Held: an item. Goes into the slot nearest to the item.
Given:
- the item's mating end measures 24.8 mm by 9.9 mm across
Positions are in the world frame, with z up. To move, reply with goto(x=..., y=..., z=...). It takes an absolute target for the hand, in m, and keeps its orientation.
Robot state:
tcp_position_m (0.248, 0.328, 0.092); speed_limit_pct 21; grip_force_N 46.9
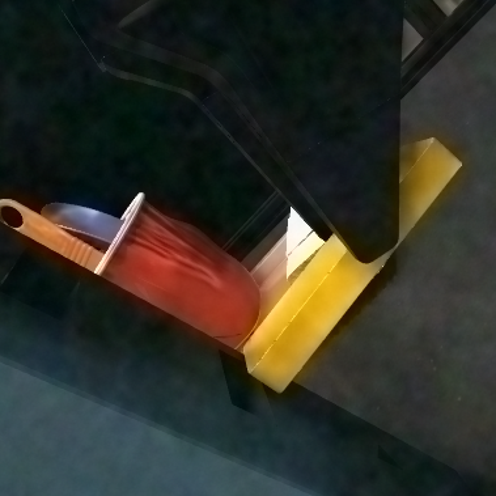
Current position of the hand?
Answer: (0.248, 0.328, 0.092)
